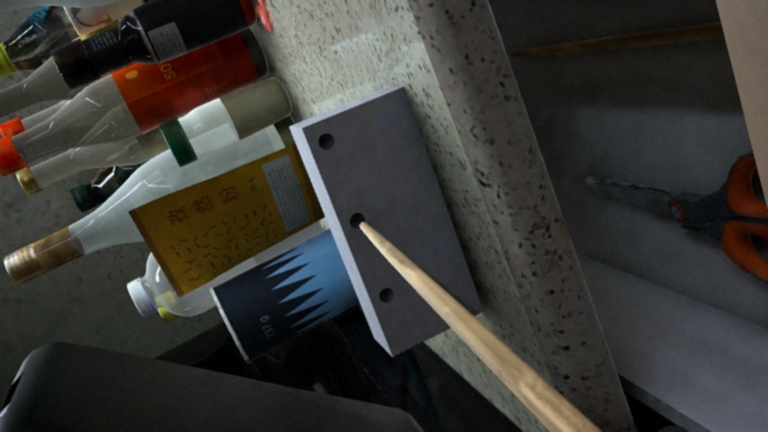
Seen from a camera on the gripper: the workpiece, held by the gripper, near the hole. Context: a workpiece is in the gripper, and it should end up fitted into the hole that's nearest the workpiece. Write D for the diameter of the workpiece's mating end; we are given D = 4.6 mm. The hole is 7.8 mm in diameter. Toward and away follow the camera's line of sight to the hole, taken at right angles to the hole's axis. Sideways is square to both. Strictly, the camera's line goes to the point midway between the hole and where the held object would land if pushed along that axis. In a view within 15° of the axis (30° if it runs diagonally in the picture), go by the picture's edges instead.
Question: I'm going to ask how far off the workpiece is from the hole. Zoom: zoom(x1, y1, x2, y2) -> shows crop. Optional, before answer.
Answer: zoom(310, 170, 410, 270)
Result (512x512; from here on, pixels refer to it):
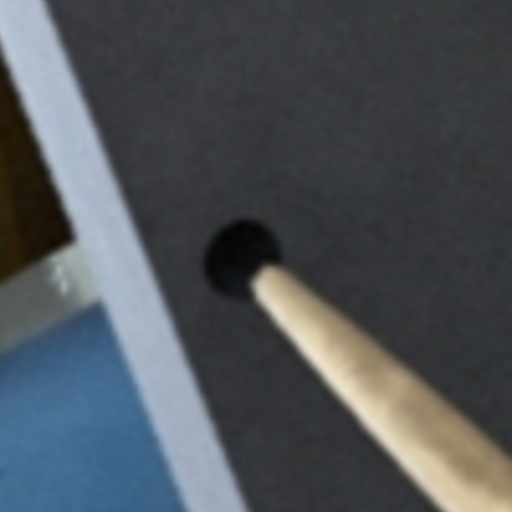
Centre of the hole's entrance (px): (243, 260)
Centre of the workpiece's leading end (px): (267, 280)
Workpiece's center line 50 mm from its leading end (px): (406, 415)
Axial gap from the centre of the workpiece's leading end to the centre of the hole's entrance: 16 mm
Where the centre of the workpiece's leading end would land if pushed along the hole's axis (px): (221, 255)
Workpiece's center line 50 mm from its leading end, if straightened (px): (446, 377)

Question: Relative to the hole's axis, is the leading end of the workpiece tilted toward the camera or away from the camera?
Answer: Away

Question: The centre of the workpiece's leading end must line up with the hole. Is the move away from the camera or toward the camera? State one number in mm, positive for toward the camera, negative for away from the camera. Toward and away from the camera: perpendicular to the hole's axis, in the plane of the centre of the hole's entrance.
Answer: -2

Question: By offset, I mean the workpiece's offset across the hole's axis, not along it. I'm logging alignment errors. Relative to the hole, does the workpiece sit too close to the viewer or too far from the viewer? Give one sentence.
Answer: It sits too close to the viewer.

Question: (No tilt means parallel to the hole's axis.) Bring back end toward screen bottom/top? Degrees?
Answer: Toward screen top, 4.6°

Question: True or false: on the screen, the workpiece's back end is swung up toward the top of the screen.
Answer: False
